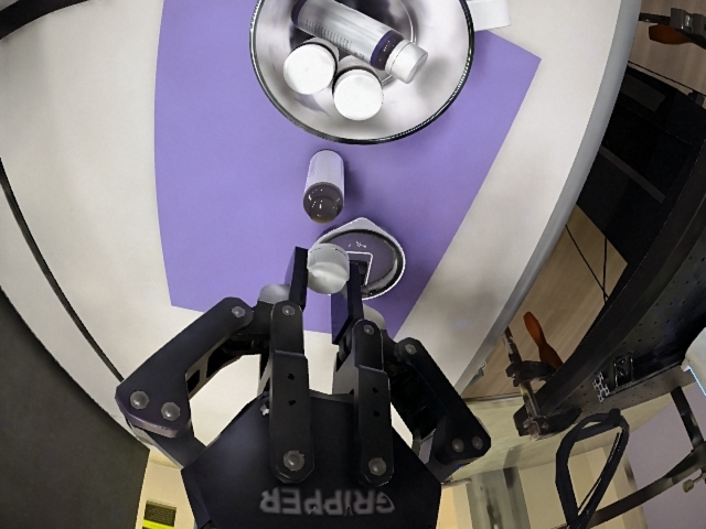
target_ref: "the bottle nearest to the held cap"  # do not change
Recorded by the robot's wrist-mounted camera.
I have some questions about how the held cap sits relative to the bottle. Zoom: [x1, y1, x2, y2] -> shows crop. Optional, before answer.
[250, 150, 400, 300]
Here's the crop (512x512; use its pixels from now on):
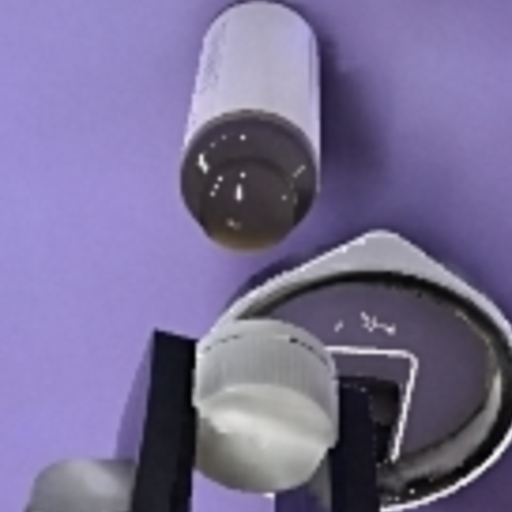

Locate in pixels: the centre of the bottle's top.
(246, 213)

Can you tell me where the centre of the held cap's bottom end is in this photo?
(260, 375)

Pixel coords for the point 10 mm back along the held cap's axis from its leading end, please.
(258, 424)

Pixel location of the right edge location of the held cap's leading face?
(335, 379)

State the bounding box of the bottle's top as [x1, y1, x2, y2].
[197, 171, 295, 254]

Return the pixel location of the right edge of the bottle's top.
(295, 216)

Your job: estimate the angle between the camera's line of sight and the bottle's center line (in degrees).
33

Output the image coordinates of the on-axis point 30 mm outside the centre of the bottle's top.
(238, 327)

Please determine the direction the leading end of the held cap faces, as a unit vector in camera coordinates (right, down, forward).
[-0.04, -0.68, 0.73]

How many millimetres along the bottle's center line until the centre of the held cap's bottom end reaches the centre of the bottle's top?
35 mm

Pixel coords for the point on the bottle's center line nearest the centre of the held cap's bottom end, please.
(237, 350)

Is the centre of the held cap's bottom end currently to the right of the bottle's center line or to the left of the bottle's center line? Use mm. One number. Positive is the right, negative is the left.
3

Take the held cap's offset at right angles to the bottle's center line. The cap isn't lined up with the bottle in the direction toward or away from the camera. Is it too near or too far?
Too far

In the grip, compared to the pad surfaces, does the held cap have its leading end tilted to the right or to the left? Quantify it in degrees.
0°
